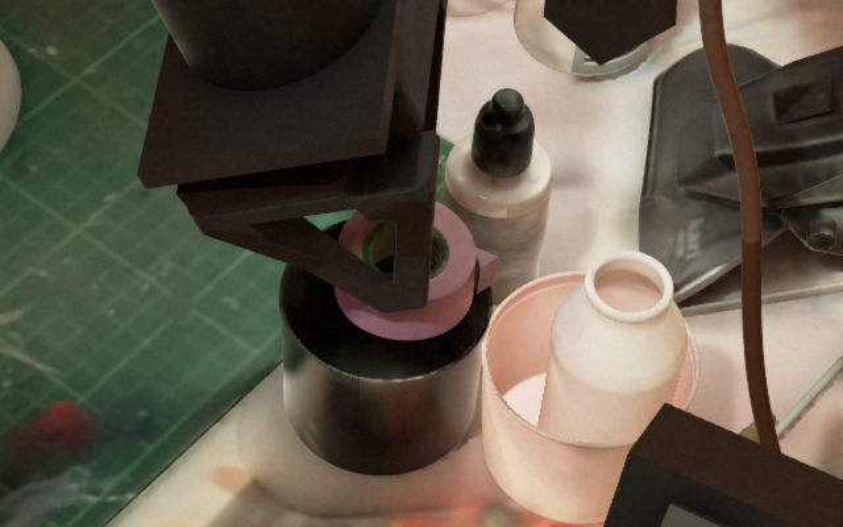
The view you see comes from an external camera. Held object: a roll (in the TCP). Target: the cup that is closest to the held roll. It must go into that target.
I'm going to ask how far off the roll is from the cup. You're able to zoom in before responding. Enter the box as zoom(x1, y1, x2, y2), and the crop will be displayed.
zoom(160, 0, 640, 480)
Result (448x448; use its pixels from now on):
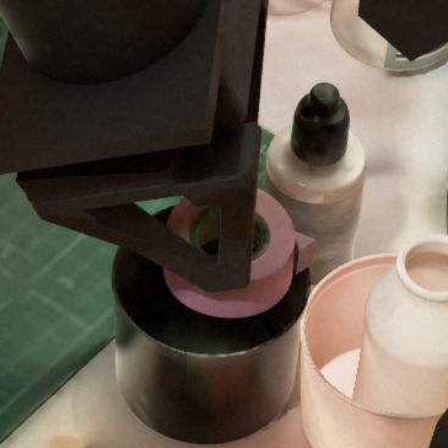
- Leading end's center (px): [227, 266]
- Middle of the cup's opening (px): [211, 276]
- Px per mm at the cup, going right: 3.1
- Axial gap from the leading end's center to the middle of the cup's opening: 4.4 mm
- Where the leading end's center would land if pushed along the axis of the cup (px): [227, 275]
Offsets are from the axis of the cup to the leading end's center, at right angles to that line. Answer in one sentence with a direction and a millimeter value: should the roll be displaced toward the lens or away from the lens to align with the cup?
It should be displaced 0.8 mm toward the lens.
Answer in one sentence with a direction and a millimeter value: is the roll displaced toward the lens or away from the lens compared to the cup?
It is displaced 0.8 mm away from the lens.
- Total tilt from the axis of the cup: 2°
